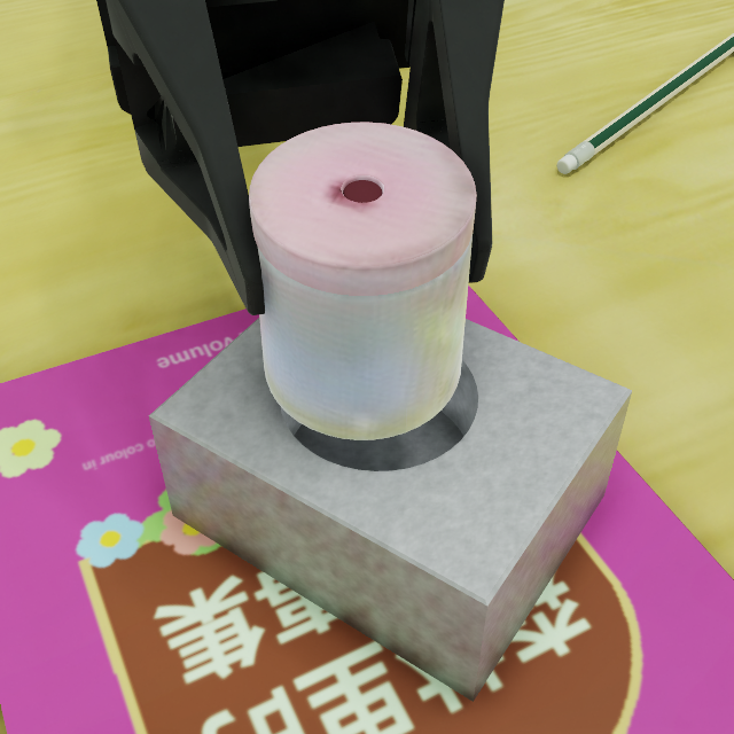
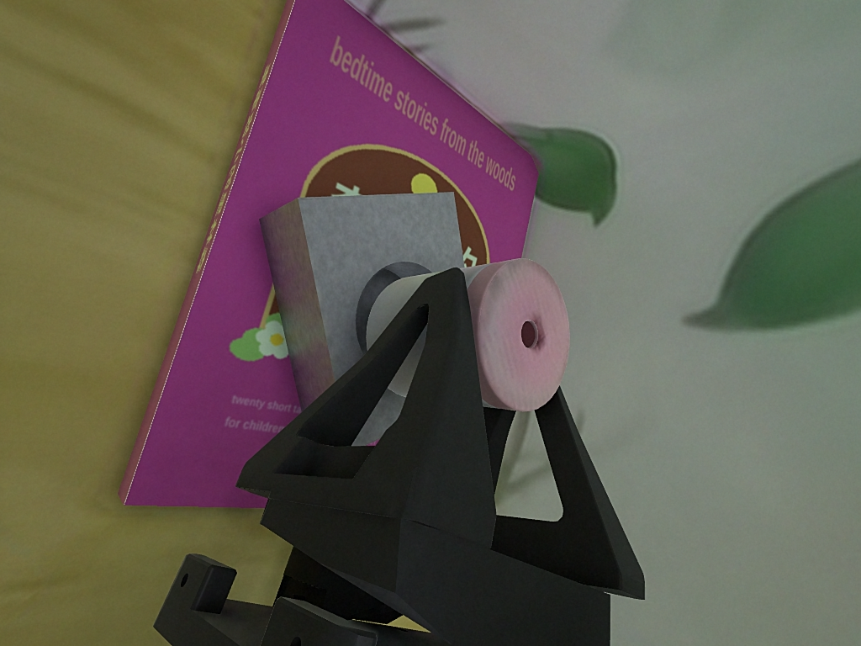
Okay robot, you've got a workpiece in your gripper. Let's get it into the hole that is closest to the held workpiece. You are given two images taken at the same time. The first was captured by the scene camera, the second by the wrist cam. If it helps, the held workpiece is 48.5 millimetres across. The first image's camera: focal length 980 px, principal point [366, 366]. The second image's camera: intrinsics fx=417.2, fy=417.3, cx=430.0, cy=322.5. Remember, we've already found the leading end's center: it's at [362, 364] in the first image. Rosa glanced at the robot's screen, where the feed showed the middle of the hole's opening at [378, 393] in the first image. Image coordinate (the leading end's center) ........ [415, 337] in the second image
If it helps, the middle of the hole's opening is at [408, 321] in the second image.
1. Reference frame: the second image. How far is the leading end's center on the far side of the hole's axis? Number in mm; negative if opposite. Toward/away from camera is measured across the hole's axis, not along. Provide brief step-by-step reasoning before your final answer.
The second image: leading end at [415, 337], hole at [408, 321]
The first image: leading end at [362, 364], hole at [378, 393]
Let g be the gap along the axis, d the offset away from the second image's camera, and s the offset downward in the second image
s ≈ 6.3 mm
In the second image it looks 3.0 mm out along the axis: 0.59 g + 0.81 d - 0.02 s = 3.0
In the first image it looks 7.2 mm out along the axis: 0.69 g - 0.47 d + 0.55 s = 7.2
Solving: g = 5.4 mm, d = -0.1 mm
So: -0.1

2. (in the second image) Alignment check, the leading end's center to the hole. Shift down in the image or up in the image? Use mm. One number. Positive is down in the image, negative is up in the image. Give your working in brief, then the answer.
Leading end at [415, 337], hole at [408, 321]
Gap along the axis ≈ 5.4 mm
Pushed straight in, it lands at [407, 336]
Its miss has a component of 15.2 px down in the image
Scale that way ≈ 2.41 px/mm
Offset = 15.2 / 2.41 = 6.3 mm
So: -6.3

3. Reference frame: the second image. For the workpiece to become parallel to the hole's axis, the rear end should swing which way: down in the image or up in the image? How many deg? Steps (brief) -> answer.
Leading end at [415, 337]
50 mm back along its center line: [516, 334]
If it were straight, that would be at [511, 344]
The difference has a component of 10.0 px up in the image
At about 3.19 px/mm, that's 10.0 / 3.19 = 3.1 mm
Its rear end leans asin(3.1 / 50) = 4° that way, so its leading end points down in the image
So: 4 degrees down

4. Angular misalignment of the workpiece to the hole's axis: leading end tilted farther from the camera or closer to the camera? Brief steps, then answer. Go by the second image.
If it were straight, the workpiece would be seen about 37° from end-on
It's seen about 40° from end-on
Its rear end leans 40 - 37 = 3° farther from the camera, so its leading end points closer to the camera
So: closer
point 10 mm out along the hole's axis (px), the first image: [379, 365]
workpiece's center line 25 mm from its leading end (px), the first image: [362, 293]
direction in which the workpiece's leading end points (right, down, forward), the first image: [0.00, 0.65, 0.76]
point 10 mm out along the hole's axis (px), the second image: [423, 321]
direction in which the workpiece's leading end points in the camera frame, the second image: [-0.66, 0.04, 0.75]
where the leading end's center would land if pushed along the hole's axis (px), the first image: [362, 379]
